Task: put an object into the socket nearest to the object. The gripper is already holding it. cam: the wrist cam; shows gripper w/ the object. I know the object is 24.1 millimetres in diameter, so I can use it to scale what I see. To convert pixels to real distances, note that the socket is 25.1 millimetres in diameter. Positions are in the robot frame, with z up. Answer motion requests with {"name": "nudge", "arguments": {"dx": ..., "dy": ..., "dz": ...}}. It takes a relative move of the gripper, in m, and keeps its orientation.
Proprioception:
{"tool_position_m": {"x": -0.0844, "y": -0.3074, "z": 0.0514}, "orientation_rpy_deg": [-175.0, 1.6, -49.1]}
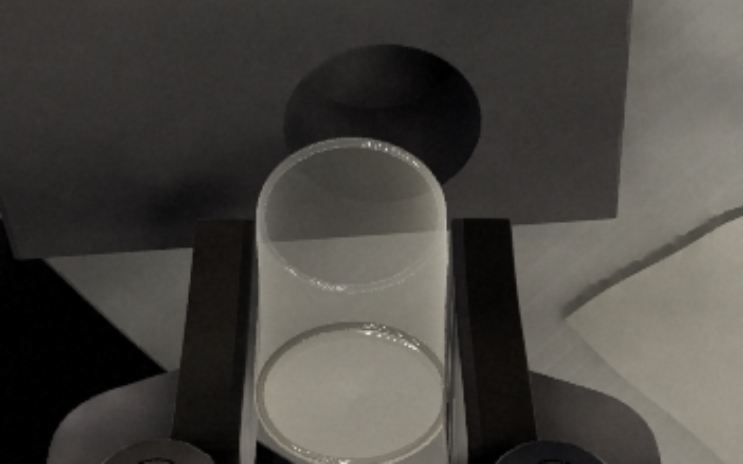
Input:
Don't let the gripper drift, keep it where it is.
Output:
{"name": "nudge", "arguments": {"dx": 0.0000, "dy": 0.0000, "dz": 0.0000}}
